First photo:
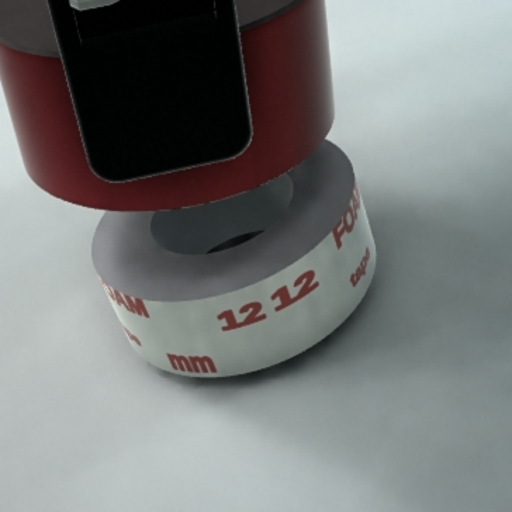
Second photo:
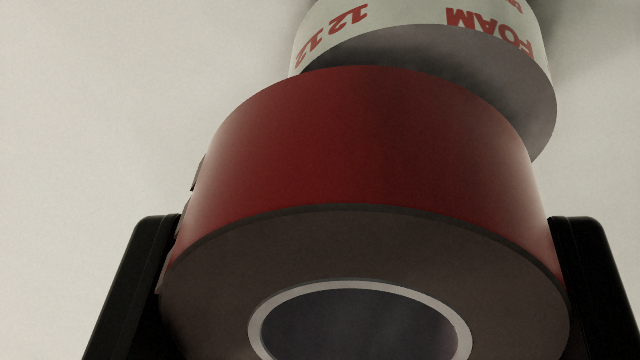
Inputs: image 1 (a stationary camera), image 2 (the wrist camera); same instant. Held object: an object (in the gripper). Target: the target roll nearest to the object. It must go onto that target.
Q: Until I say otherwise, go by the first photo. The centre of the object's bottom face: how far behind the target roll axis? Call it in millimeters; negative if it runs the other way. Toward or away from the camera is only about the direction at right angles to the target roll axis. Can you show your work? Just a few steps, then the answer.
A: The first photo: leading end at [180, 122], target roll at [221, 205]
The second photo: leading end at [361, 201], target roll at [414, 132]
Let g be the gap along the axis, d the offset away from the first photo's camera, and s the offset to the right in the first photo
s ≈ -1.5 mm
In the first photo it looks 15.6 mm out along the axis: 0.85 g + 0.53 d = 15.6
In the second photo it looks -8.7 mm across the axis (right is positive): -1.0 d - 0.04 s = -8.7
Solving: g = 12.9 mm, d = 8.8 mm
Answer: 8.8

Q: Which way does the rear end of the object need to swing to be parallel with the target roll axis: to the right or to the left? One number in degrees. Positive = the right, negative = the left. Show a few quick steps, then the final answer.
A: Leading end at [180, 122]
10 mm back along its center line: [171, 69]
If it were straight, that would be at [161, 71]
The difference has a component of 9.9 px to the right
At about 6.09 px/mm, that's 9.9 / 6.09 = 1.6 mm
Its rear end leans asin(1.6 / 10) = 9° that way, so its leading end points to the left
Answer: -9

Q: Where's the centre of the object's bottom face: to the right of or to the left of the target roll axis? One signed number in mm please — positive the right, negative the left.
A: -1.5
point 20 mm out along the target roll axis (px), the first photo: [183, 104]
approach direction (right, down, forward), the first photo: [0.28, 0.86, 0.44]
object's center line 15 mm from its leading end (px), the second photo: [358, 276]
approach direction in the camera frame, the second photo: [0.08, -0.81, 0.58]
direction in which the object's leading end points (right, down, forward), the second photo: [0.08, -0.70, 0.70]
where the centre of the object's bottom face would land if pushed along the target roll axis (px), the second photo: [364, 140]
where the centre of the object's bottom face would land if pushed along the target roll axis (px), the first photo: [203, 183]
